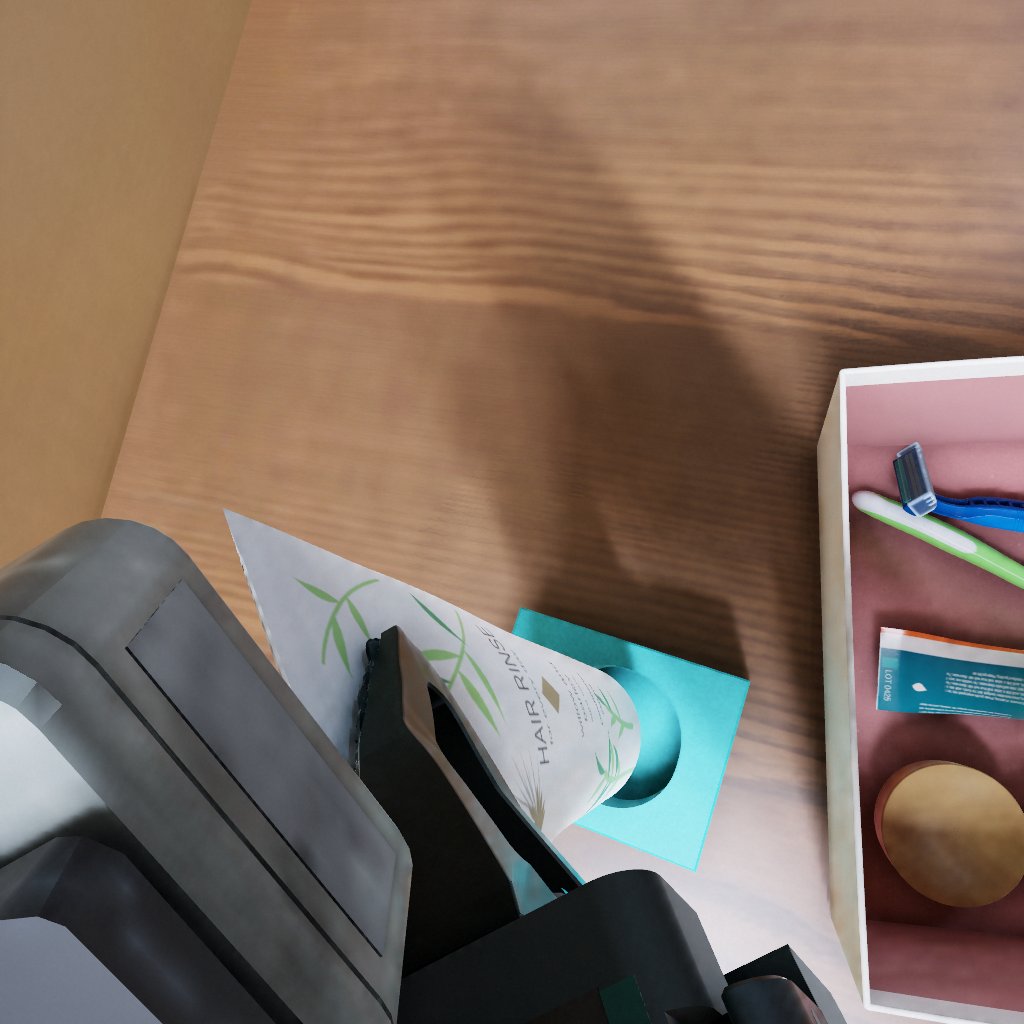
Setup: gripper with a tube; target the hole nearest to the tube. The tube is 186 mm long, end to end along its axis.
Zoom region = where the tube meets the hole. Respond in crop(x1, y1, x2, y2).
crop(430, 590, 720, 880)
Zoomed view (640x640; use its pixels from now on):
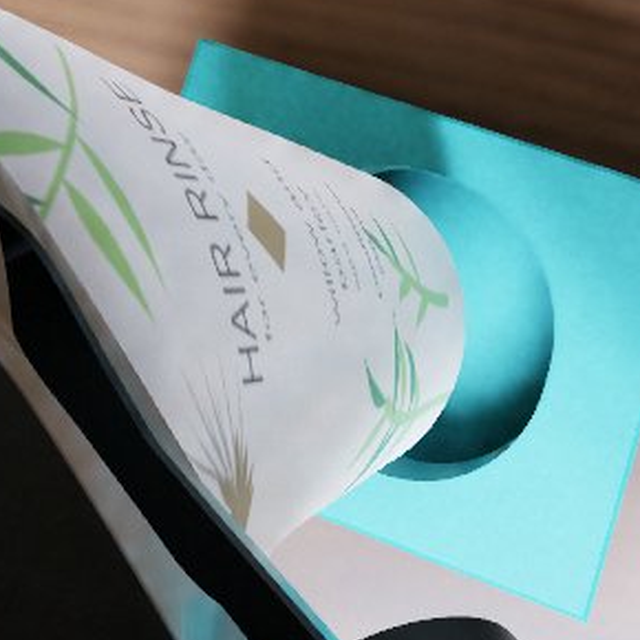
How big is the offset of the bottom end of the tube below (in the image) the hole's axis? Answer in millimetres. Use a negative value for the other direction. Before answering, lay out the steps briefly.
Leading end at [316, 319], hole at [405, 320]
Gap along the axis ≈ 20.6 mm
Pushed straight in, it lands at [339, 312]
Its miss has a component of 7.1 px toward the top of the picture
Scale that way ≈ 6.07 px/mm
Offset = 7.1 / 6.07 = 1.2 mm
So: -1.2
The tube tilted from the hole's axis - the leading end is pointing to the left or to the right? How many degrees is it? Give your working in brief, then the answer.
Leading end at [316, 319]
50 mm back along its center line: [233, 312]
If it were straight, that would be at [245, 339]
The difference has a component of 12.5 px to the left
At about 7.19 px/mm, that's 12.5 / 7.19 = 1.7 mm
Its back end leans asin(1.7 / 50) = 2° that way, so its leading end points to the right
So: 2° right
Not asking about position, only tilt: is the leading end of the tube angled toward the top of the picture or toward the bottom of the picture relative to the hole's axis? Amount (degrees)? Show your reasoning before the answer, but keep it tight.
Leading end at [316, 319]
50 mm back along its center line: [233, 312]
If it were straight, that would be at [245, 339]
The difference has a component of 26.7 px toward the top of the picture
At about 7.62 px/mm, that's 26.7 / 7.62 = 3.5 mm
Its back end leans asin(3.5 / 50) = 4° that way, so its leading end points toward the bottom of the picture
So: 4° down
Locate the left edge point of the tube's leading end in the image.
[171, 317]
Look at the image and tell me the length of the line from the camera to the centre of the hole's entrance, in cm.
33.0 cm
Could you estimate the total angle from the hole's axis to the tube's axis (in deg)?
4
